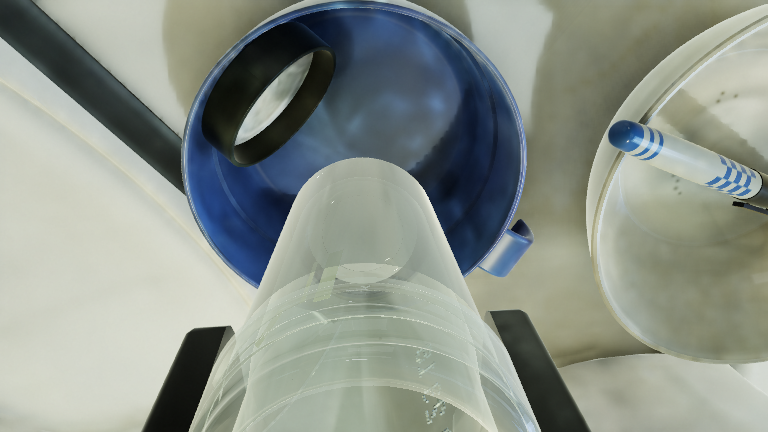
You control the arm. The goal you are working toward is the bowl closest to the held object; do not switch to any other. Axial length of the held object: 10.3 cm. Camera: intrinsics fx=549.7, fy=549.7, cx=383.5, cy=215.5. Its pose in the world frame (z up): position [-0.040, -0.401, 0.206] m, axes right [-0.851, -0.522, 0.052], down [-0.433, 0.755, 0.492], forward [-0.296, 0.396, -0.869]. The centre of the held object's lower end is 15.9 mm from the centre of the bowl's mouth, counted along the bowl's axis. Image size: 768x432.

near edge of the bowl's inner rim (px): [351, 6]
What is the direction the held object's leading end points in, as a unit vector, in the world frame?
[-0.11, 0.17, -0.98]
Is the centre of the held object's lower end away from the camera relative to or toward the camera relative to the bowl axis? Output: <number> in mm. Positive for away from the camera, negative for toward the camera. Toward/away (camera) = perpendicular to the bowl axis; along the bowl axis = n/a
+7
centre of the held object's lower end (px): [362, 227]
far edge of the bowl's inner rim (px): [361, 313]
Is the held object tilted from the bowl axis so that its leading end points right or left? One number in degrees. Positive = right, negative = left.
0
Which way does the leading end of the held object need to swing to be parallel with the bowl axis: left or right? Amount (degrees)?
0°
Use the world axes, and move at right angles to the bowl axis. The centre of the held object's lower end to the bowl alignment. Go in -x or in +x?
+x
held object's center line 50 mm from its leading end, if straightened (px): [366, 345]
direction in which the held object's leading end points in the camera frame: [-0.04, -0.30, 0.95]
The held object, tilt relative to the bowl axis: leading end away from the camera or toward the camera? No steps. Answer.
away
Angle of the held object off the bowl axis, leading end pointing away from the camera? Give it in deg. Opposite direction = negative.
+12
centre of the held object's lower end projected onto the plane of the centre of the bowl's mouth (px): [361, 201]
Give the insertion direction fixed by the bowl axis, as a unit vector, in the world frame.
[0.00, 0.00, -1.00]
